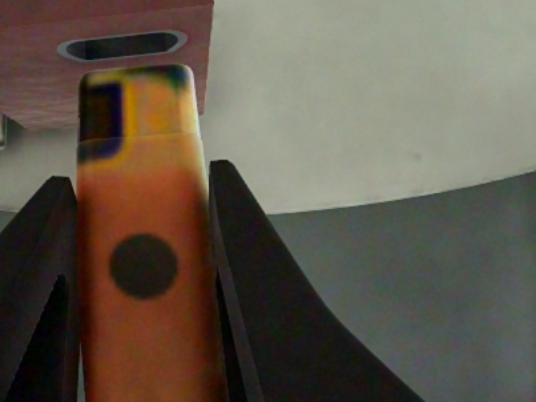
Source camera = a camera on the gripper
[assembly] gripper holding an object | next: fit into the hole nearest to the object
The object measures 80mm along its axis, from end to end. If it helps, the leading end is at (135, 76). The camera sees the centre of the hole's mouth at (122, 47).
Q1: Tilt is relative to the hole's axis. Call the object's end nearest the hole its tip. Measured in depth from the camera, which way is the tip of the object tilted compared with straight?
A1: Away from the camera
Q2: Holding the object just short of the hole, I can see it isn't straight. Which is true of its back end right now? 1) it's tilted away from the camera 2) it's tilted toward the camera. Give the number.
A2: 2
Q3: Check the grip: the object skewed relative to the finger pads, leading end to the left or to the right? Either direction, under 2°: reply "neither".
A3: left
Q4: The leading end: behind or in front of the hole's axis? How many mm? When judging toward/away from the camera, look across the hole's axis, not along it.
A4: 2.4 mm in front
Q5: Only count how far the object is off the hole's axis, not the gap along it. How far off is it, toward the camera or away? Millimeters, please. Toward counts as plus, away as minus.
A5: +2.4 mm
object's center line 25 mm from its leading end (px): (142, 202)
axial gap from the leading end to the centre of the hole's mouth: 7.4 mm
